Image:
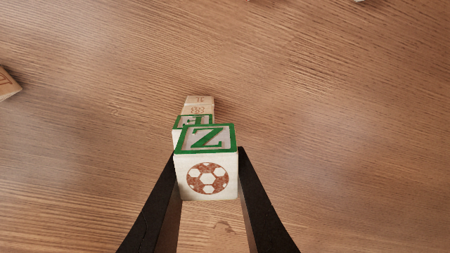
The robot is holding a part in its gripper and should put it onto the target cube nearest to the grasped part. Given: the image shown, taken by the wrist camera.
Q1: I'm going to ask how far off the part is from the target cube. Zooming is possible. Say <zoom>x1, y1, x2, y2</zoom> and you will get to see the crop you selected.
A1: <zoom>120, 50, 290, 220</zoom>
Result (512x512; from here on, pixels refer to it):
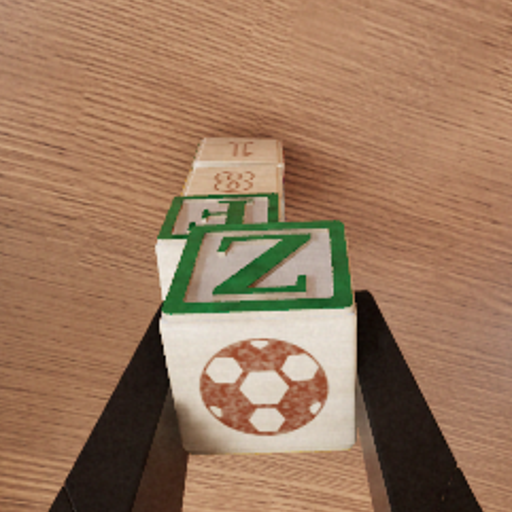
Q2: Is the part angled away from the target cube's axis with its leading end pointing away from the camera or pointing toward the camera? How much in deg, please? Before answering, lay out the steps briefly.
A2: Leading end at (273, 286)
20 mm back along its center line: (267, 350)
If it were straight, that would be at (274, 344)
The difference has a component of 6.1 px away from the camera
At about 4.82 px/mm, that's 6.1 / 4.82 = 1.3 mm
Its tail end leans asin(1.3 / 20) = 4° that way, so its leading end points toward the camera
Final answer: Toward, 4 degrees
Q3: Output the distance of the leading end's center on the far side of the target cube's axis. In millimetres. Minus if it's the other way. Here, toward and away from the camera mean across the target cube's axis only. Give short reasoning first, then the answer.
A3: Leading end at (273, 286), target cube at (222, 293)
Gap along the axis ≈ 22.0 mm
Pushed straight on, it lands at (271, 240)
Its miss has a component of 55.6 px toward the camera
Scale that way ≈ 3.68 px/mm
Offset = 55.6 / 3.68 = 15.1 mm
Final answer: -15.1
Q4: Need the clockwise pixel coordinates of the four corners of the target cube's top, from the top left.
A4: (153, 240), (282, 235), (285, 341), (167, 347)
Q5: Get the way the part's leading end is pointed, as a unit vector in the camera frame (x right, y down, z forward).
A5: [-0.02, -0.47, 0.88]
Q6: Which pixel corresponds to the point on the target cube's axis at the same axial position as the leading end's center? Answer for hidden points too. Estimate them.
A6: (216, 346)
